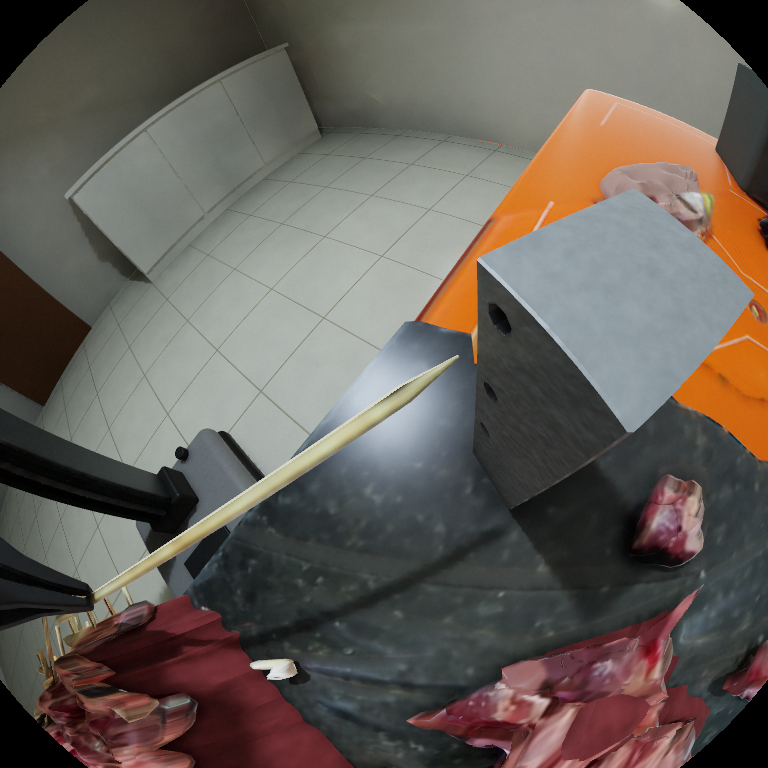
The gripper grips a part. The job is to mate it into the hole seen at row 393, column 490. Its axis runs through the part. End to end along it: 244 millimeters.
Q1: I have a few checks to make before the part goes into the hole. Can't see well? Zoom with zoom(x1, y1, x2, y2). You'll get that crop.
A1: zoom(350, 270, 560, 480)
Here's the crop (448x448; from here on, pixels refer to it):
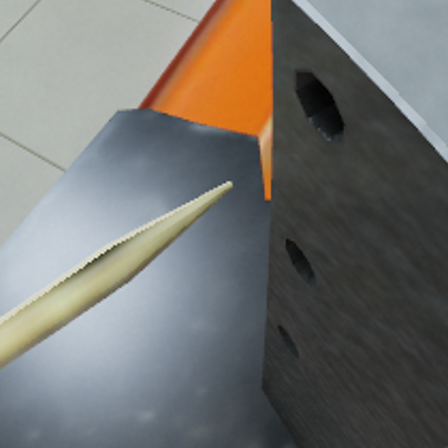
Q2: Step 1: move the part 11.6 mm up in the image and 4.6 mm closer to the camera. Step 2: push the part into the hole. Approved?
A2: No. That move goes the wrong way. Tilt the part's rear end 5° up in the image and 3° closer to the camera, pivoting on its leading end. Move the part 11.6 mm down in the image and 4.6 mm closer to the camera. Then guide it straight in.
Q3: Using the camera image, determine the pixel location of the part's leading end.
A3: (231, 183)
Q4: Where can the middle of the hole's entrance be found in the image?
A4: (300, 262)
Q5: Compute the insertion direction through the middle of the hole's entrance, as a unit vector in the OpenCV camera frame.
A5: [0.87, -0.50, 0.01]
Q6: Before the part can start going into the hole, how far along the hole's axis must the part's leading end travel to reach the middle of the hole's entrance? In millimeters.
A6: 1.0 mm
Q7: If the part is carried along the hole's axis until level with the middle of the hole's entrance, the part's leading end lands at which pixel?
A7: (239, 179)
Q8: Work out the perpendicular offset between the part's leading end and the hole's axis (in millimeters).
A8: 12.5 mm
